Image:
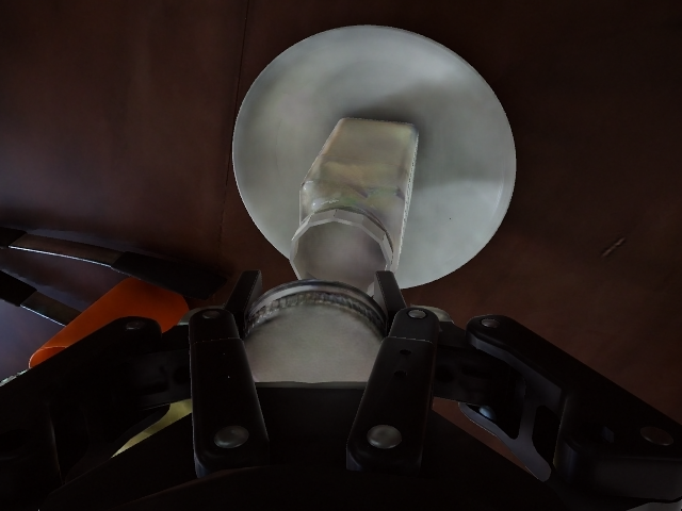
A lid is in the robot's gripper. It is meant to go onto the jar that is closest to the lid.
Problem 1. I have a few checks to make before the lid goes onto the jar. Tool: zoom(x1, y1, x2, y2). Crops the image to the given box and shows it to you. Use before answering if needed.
zoom(220, 190, 470, 440)
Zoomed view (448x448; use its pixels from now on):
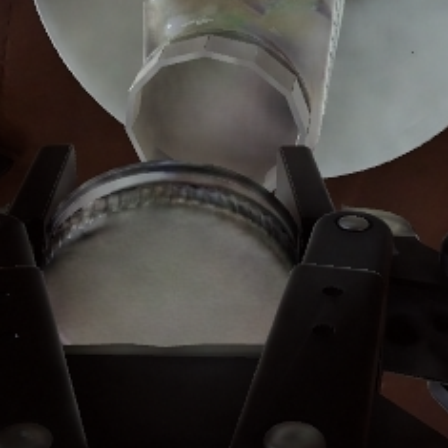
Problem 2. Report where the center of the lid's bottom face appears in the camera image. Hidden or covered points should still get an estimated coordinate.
(173, 260)
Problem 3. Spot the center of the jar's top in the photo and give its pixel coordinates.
(213, 131)
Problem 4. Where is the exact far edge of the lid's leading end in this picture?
(145, 346)
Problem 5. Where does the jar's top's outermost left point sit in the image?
(126, 102)
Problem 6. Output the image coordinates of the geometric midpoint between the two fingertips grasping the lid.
(175, 185)
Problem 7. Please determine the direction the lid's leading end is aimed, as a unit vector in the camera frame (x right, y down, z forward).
[0.00, -0.57, 0.82]
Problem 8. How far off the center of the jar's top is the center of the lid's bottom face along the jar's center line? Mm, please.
40.4 mm
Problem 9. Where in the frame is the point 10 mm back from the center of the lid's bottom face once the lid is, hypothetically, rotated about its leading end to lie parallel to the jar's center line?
(159, 303)
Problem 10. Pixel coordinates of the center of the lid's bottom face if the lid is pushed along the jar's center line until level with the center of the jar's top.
(218, 126)
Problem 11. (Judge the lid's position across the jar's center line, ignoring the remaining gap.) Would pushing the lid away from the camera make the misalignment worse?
No
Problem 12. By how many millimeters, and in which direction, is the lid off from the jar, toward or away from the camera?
1.7 mm toward the camera
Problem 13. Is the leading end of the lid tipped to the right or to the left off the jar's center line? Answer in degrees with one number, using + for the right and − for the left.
-11
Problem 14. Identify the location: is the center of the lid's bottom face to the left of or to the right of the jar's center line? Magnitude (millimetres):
right, 0.6 mm
